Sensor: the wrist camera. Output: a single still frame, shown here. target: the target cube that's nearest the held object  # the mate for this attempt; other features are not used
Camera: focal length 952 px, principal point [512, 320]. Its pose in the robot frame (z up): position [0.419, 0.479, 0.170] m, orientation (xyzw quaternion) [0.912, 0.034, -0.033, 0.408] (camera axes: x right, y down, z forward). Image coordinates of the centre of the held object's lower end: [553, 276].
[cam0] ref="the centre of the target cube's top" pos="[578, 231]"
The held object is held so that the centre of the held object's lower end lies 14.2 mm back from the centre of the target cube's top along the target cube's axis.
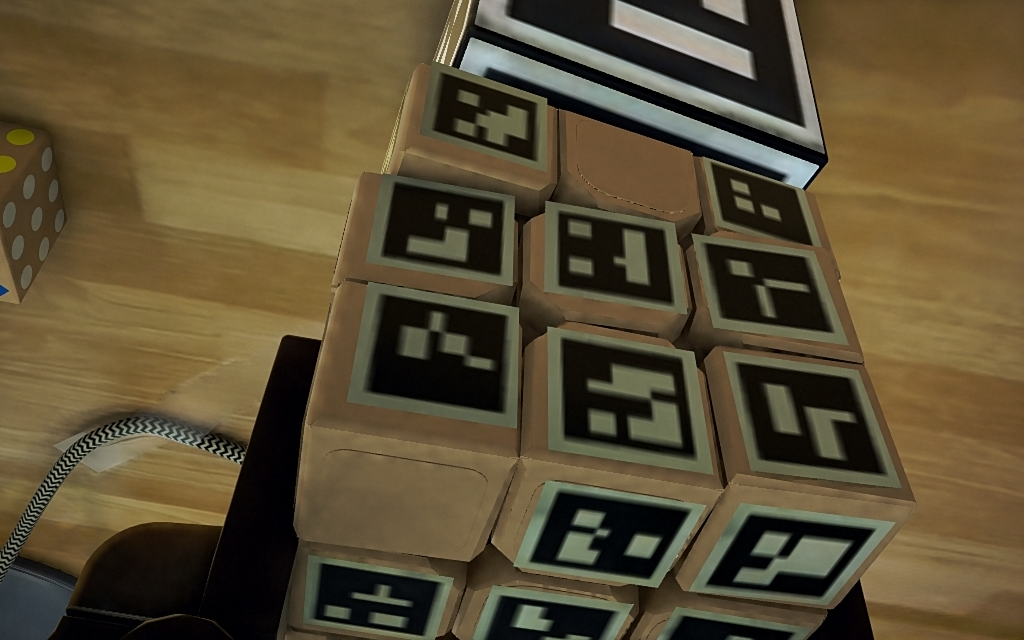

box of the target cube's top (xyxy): [368, 24, 833, 378]
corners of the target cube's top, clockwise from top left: [465, 24], [833, 160], [658, 378], [368, 290]
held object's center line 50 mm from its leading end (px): [540, 574]
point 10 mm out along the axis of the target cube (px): [575, 275]
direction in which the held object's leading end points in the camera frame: [0.06, -0.70, 0.71]
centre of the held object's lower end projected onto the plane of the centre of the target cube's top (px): [558, 212]
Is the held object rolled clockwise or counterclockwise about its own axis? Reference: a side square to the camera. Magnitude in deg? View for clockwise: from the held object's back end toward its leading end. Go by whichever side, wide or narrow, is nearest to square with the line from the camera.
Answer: clockwise, 19°
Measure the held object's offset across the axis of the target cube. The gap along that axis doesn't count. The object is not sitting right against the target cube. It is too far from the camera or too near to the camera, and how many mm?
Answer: Too near to the camera, by 3.8 mm.
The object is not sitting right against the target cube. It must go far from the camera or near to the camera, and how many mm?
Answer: Far from the camera, by 3.8 mm.
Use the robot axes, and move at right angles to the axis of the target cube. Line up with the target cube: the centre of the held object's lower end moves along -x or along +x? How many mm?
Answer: +x, 3.5 mm
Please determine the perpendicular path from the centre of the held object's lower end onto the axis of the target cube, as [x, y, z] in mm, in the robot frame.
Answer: [3.5, -3.7, 0.0]
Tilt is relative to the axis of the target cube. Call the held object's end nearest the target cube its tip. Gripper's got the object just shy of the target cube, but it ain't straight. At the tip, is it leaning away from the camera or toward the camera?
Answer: Away
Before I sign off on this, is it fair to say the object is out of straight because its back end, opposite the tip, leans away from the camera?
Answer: No
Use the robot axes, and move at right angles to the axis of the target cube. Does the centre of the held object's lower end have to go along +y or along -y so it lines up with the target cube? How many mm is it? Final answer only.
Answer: -y, 3.7 mm
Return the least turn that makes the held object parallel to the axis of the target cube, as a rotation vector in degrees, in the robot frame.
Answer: [4, -1, 0]
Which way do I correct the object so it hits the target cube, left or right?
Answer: right
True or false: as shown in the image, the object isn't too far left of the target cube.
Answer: False
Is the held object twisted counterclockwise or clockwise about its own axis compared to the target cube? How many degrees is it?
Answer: counterclockwise, 1°
